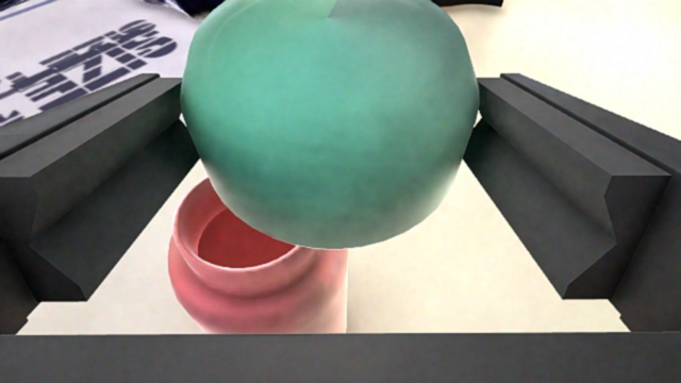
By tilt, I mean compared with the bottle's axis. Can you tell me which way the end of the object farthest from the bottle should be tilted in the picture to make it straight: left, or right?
Right
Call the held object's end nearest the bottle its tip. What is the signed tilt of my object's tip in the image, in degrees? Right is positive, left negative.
2°
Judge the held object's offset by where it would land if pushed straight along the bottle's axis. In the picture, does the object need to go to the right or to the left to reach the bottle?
It needs to go to the left.
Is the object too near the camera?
Yes
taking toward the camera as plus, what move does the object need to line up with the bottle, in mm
-11.0 mm
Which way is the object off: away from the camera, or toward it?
toward
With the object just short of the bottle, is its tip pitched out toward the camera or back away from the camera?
Back away from the camera
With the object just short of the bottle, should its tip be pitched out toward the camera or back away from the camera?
Out toward the camera
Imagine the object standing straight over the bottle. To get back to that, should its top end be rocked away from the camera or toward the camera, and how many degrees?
Away from the camera, 7 degrees.
